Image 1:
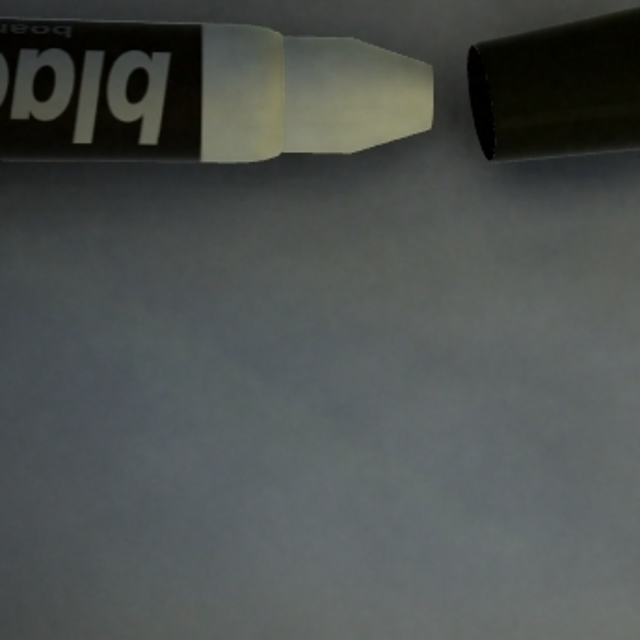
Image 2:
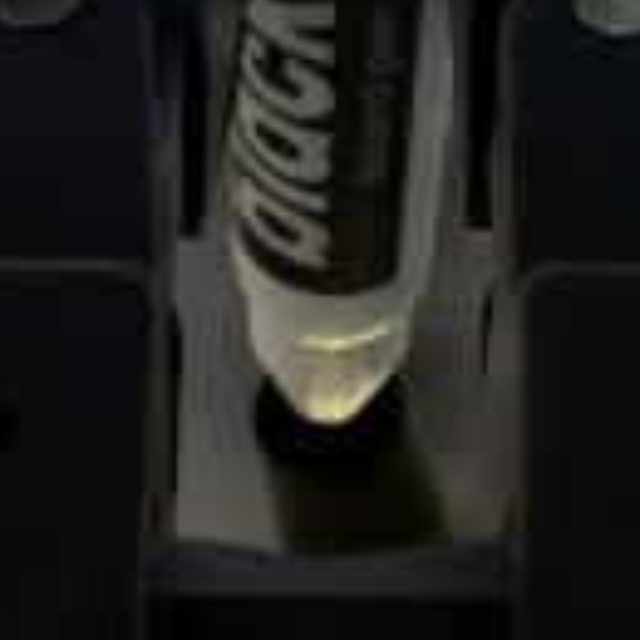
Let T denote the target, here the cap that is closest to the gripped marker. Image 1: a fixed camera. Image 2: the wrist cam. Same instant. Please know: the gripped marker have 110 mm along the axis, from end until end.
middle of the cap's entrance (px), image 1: (482, 103)
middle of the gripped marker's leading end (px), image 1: (430, 97)
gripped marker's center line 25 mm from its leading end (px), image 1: (229, 93)
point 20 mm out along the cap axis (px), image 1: (327, 127)
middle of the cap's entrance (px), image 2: (328, 407)
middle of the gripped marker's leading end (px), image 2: (327, 383)
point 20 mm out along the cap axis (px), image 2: (291, 286)
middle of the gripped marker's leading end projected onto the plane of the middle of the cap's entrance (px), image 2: (338, 420)
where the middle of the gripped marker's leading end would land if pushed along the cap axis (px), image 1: (481, 89)

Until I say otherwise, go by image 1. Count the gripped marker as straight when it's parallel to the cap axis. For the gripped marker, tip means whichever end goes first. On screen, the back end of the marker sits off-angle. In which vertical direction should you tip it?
Down

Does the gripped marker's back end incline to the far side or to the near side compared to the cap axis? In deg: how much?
5° to the far side

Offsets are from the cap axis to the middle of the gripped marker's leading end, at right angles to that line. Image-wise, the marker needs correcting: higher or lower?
Lower

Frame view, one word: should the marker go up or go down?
down

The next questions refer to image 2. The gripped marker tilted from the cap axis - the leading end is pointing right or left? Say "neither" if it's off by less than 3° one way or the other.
left

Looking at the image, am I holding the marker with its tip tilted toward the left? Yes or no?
Yes
